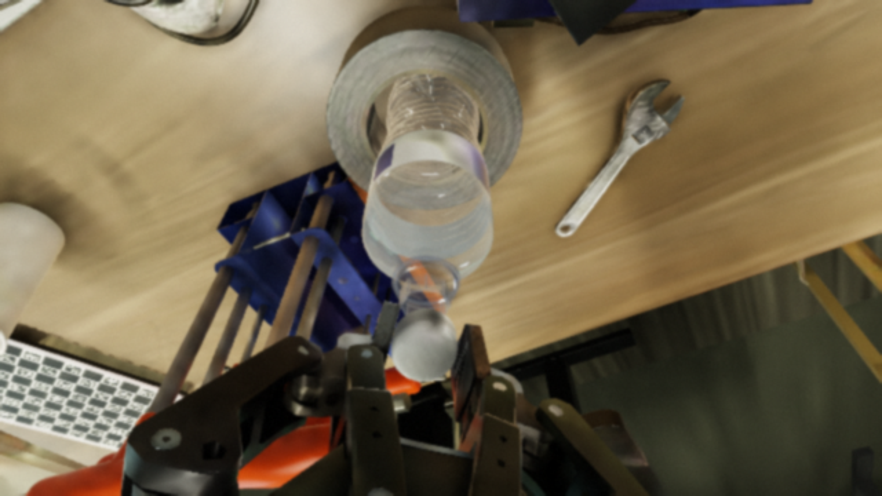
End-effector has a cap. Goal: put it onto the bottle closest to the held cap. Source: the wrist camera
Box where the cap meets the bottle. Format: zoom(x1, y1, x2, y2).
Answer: zoom(330, 260, 470, 400)
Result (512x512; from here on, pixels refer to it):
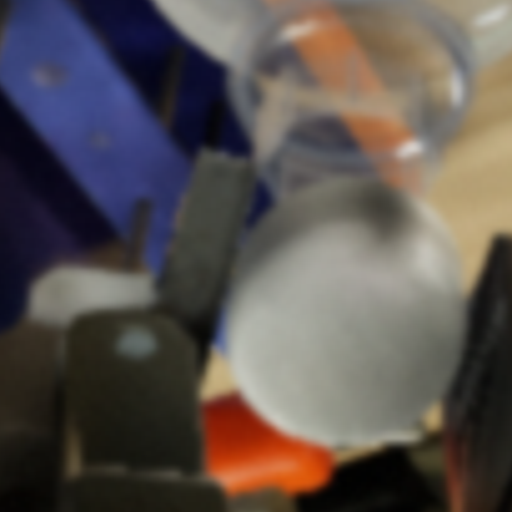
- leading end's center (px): (348, 288)
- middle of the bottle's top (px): (349, 167)
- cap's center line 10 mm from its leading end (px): (348, 330)
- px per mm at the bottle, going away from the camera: 5.9
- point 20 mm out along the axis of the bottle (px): (347, 311)
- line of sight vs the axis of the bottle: 48 degrees
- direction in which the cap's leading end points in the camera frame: [-0.03, -0.27, 0.96]
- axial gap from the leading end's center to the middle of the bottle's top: 10 mm
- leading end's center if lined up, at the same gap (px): (348, 239)
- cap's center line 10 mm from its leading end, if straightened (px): (347, 362)
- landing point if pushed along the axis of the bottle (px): (349, 216)
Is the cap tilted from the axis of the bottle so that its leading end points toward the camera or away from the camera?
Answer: away
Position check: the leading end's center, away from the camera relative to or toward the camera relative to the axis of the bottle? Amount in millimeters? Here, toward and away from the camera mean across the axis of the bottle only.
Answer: 8 mm away
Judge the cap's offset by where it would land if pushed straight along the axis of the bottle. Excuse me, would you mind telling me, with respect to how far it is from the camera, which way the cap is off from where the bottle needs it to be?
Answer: Too far from the camera
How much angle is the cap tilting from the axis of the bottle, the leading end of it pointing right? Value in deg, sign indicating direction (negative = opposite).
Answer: 0
